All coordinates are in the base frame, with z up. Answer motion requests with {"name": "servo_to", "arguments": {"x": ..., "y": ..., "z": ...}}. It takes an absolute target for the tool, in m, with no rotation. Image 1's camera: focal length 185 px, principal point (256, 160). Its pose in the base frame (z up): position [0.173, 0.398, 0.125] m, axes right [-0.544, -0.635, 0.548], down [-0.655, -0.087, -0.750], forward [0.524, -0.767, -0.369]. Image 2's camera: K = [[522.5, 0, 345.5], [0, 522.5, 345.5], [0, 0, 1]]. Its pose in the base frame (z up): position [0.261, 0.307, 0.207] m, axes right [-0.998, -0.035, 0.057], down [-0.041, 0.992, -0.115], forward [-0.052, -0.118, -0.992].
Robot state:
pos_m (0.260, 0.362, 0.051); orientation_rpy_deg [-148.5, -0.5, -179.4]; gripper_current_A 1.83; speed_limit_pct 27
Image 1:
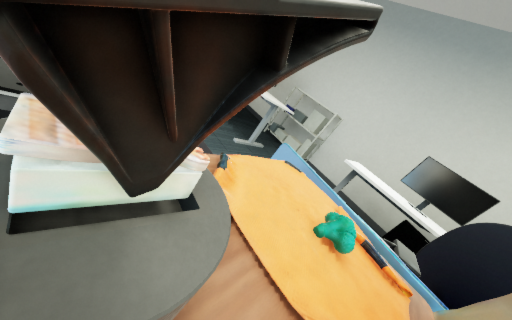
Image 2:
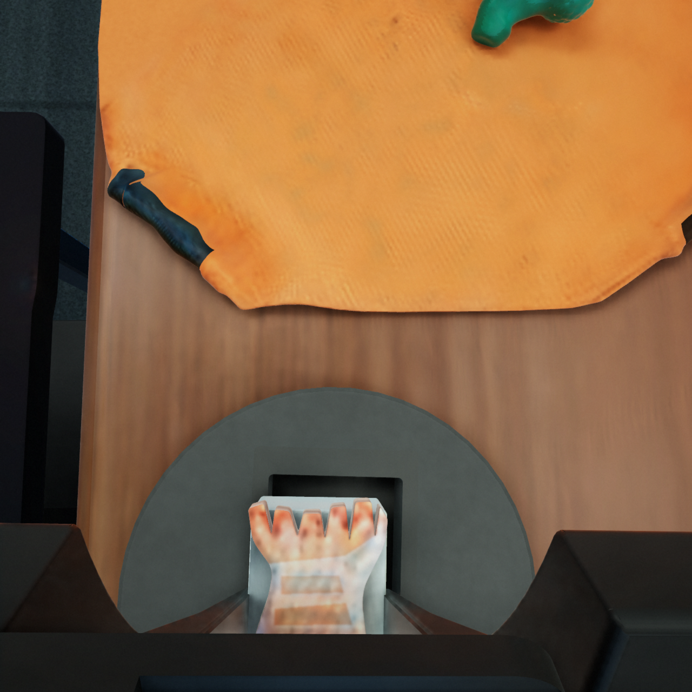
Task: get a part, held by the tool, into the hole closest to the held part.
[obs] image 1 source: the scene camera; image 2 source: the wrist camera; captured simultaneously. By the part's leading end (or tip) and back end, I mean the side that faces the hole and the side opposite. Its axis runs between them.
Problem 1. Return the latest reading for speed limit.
27%
